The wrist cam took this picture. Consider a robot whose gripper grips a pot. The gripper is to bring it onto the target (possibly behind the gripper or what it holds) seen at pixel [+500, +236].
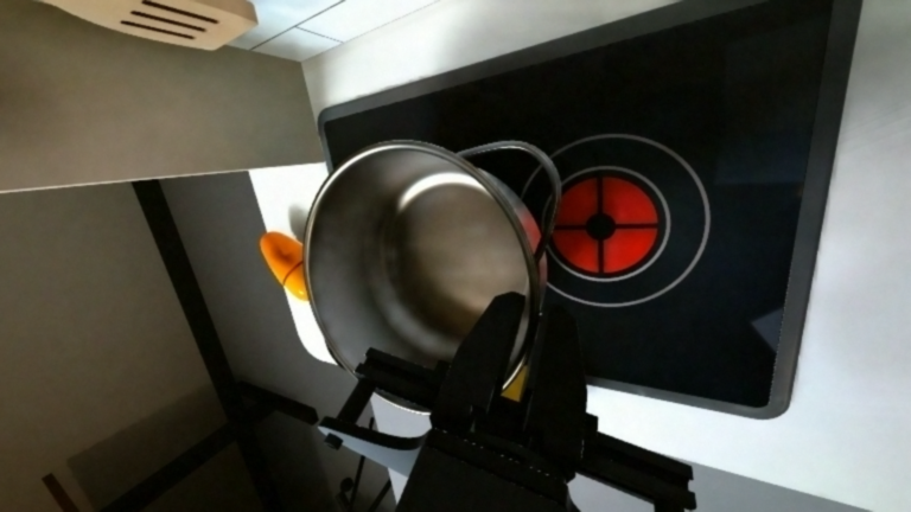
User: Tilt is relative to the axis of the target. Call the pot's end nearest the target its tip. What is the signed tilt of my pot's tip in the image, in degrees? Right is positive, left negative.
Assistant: -2°
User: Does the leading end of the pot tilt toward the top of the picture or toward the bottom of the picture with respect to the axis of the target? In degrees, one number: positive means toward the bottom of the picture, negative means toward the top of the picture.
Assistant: 8
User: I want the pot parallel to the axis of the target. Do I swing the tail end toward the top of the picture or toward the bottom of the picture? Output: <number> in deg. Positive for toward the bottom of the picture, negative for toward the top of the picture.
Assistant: 8
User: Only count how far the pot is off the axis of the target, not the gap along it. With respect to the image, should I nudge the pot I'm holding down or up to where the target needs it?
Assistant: up
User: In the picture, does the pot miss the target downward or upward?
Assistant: It misses downward in the picture.
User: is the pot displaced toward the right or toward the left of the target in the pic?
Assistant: toward the left
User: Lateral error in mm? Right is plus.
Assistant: -16.8 mm
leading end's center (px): [453, 262]
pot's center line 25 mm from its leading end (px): [431, 272]
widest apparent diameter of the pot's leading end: 171 px
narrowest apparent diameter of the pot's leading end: 149 px
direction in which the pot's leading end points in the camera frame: [0.45, -0.18, 0.88]
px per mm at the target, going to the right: 1.6
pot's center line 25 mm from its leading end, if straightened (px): [429, 278]
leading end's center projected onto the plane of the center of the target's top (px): [474, 248]
